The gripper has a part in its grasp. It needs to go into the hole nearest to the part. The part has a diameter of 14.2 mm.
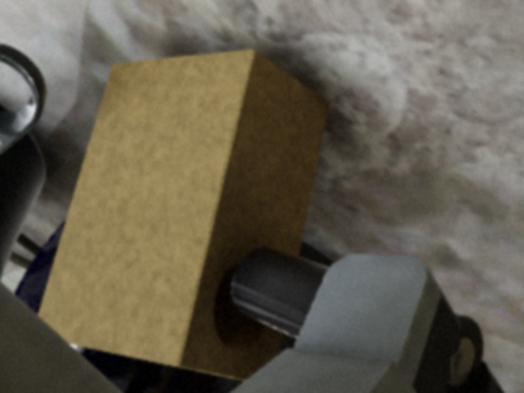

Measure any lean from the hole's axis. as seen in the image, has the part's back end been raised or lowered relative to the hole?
it's been lowered.

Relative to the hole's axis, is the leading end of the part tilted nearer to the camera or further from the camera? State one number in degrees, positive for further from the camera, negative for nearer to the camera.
7

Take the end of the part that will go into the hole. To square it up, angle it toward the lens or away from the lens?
Toward the lens
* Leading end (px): x=256, y=280
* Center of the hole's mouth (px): x=243, y=305
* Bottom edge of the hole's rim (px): x=237, y=351
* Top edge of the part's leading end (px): x=266, y=245
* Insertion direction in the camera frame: [-0.80, 0.04, 0.60]
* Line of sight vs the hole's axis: 50°
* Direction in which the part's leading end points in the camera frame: [-0.69, -0.10, 0.72]
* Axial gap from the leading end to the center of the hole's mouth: 2 mm
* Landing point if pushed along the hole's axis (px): x=248, y=279
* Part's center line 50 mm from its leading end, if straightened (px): x=489, y=307
